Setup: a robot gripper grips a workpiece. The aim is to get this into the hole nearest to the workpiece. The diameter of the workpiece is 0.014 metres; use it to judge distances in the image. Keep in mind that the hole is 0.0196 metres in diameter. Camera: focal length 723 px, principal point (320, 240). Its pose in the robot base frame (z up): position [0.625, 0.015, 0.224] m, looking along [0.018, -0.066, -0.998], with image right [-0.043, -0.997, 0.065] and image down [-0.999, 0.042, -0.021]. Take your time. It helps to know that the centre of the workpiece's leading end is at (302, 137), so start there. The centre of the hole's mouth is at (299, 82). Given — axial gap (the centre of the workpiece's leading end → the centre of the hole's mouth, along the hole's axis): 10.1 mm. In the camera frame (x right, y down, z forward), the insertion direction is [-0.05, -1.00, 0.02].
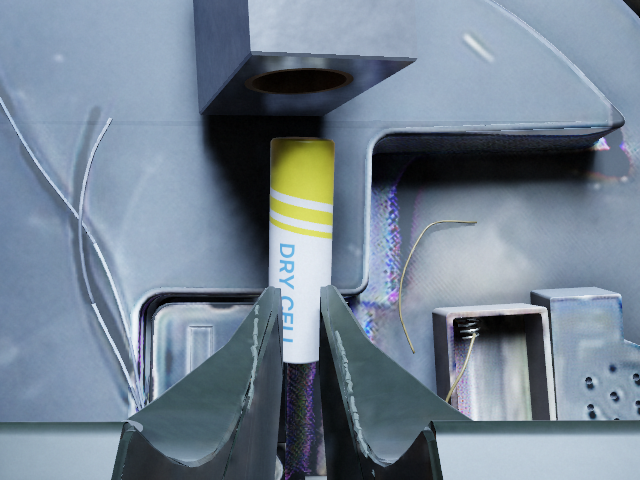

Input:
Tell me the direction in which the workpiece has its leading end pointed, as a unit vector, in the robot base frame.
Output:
[0.98, -0.06, 0.19]

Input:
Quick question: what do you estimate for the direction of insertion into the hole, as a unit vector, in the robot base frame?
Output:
[1.00, 0.01, 0.00]

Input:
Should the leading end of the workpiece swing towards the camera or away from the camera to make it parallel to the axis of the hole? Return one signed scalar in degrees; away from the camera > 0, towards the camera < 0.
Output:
11

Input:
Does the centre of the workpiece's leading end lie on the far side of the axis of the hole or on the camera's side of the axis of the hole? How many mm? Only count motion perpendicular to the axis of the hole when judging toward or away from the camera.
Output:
Far side, 8.3 mm

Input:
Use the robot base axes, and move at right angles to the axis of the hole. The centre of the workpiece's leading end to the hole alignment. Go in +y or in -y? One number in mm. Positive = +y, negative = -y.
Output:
0.6

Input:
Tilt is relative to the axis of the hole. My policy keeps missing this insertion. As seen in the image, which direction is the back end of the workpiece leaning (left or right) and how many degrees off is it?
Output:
Left, 4 degrees

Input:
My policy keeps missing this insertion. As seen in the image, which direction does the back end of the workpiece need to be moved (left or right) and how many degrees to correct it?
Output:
Right, 4 degrees

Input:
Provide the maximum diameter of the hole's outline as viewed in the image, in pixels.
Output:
95 px

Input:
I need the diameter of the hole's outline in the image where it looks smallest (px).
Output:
23 px

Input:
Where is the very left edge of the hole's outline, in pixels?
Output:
(251, 84)

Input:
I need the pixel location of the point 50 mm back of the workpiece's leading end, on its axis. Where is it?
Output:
(298, 357)

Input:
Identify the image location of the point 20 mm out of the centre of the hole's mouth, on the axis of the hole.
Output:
(304, 178)

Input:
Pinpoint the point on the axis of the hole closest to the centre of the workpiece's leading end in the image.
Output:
(301, 131)

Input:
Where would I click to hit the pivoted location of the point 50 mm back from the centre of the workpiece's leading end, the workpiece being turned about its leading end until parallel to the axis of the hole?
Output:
(315, 367)

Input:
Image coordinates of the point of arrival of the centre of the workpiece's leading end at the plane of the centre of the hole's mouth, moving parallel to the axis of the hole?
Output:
(300, 91)

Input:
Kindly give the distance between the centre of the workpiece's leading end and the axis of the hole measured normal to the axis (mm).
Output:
8.3 mm
